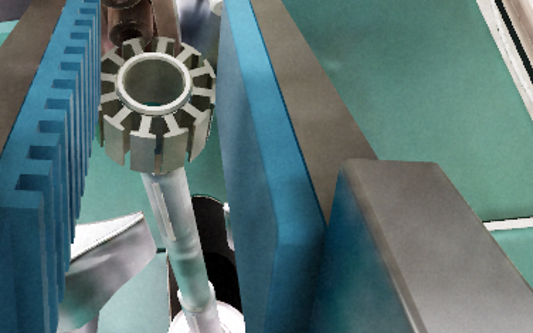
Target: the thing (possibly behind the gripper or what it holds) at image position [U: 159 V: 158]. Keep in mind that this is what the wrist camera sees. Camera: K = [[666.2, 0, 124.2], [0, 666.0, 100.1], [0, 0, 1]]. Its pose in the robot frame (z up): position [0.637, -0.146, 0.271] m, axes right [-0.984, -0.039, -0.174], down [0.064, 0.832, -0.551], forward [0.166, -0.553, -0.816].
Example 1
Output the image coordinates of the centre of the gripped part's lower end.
[151, 125]
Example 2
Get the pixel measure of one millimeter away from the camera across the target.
5.3
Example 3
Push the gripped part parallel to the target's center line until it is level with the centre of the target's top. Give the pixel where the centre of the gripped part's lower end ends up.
[160, 159]
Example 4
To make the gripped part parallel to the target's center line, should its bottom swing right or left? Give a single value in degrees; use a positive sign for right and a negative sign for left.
10
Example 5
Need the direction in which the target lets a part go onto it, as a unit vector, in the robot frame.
[0.00, 0.00, -1.00]
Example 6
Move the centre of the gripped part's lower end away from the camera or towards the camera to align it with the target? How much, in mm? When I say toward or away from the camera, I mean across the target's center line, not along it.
0 mm
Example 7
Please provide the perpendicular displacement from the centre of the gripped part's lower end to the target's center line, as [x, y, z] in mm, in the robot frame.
[0.3, -0.3, 0.0]
